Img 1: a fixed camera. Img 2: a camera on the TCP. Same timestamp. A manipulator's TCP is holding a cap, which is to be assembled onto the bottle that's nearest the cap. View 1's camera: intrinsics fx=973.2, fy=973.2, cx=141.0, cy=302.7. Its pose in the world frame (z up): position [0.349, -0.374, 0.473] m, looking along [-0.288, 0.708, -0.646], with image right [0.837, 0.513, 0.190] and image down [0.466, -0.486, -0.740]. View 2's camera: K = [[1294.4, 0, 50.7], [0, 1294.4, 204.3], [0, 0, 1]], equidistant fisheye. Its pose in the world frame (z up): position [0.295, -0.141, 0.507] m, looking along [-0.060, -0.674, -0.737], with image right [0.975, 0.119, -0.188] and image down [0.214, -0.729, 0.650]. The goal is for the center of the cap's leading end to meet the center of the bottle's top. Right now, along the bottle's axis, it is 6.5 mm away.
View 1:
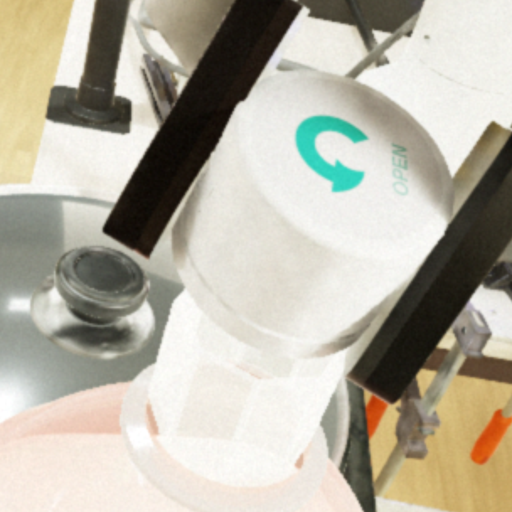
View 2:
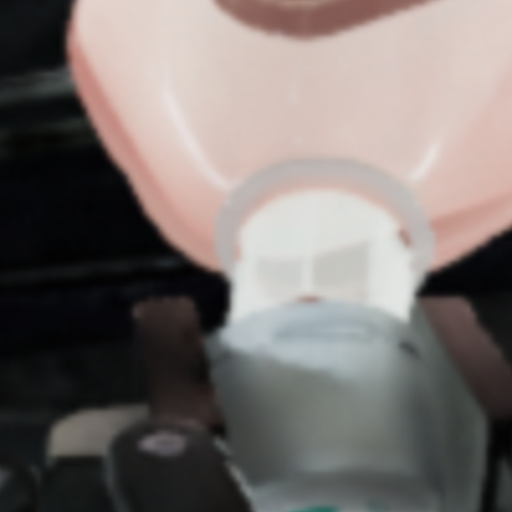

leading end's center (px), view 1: (275, 262)
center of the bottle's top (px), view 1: (263, 321)
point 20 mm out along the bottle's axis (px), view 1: (305, 207)
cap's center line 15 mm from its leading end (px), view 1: (320, 195)
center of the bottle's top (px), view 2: (316, 357)
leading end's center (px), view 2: (305, 364)
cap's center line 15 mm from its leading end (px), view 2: (318, 467)
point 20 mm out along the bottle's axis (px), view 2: (308, 472)
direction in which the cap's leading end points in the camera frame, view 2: [0.00, -0.78, 0.62]
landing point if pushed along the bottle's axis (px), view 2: (308, 329)
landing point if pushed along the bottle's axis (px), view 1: (263, 296)
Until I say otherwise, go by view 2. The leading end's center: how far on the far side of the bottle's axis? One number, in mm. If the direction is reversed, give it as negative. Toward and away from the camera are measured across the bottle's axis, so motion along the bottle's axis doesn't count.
-5.4
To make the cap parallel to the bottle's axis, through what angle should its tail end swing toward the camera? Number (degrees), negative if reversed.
11
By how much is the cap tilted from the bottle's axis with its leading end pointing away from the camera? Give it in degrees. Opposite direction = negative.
-11
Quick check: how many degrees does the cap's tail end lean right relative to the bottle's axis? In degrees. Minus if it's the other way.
10
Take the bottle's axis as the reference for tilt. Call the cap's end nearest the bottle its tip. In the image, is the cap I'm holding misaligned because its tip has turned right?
No
